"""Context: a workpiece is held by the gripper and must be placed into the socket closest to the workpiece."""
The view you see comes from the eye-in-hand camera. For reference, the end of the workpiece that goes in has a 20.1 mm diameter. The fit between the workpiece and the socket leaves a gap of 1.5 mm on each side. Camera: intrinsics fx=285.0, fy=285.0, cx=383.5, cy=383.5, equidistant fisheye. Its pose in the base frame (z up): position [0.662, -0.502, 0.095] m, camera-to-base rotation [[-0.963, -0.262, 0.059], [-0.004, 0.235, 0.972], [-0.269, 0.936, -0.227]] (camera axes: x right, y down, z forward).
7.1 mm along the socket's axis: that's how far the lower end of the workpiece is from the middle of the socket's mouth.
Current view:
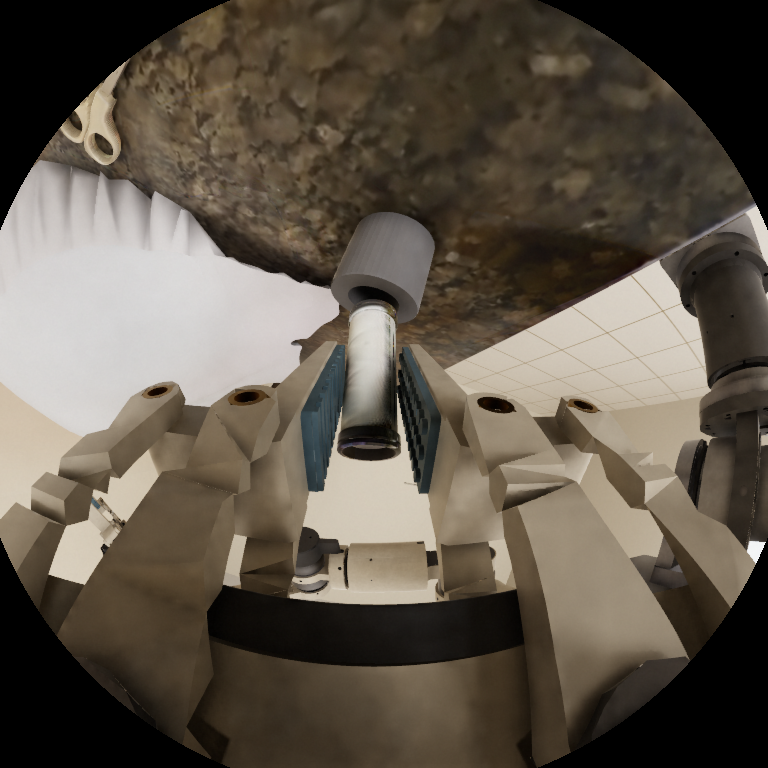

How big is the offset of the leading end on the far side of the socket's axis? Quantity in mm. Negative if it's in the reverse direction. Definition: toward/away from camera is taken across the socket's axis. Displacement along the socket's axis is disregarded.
-0.8

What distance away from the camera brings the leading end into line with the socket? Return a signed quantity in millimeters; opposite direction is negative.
+0.8

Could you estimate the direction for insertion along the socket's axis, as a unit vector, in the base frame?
[0.00, 0.00, -1.00]

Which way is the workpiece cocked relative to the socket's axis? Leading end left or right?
left

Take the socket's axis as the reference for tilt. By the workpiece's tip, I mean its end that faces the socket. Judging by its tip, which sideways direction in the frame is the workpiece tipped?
Left

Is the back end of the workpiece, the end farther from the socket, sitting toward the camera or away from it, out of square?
Toward the camera

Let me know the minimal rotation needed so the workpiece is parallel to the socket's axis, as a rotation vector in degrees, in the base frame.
[-18, 15, 0]
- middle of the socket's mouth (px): (373, 301)
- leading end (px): (373, 316)
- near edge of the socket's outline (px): (377, 288)
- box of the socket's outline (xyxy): [348, 285, 399, 315]
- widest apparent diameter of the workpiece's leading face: 48 px
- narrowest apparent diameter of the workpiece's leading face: 33 px
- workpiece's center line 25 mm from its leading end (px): (371, 364)
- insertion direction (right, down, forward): [0.27, -0.94, 0.23]
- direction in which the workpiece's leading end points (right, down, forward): [0.00, -0.86, 0.52]
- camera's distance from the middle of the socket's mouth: 12.5 cm
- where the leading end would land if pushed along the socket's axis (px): (378, 302)
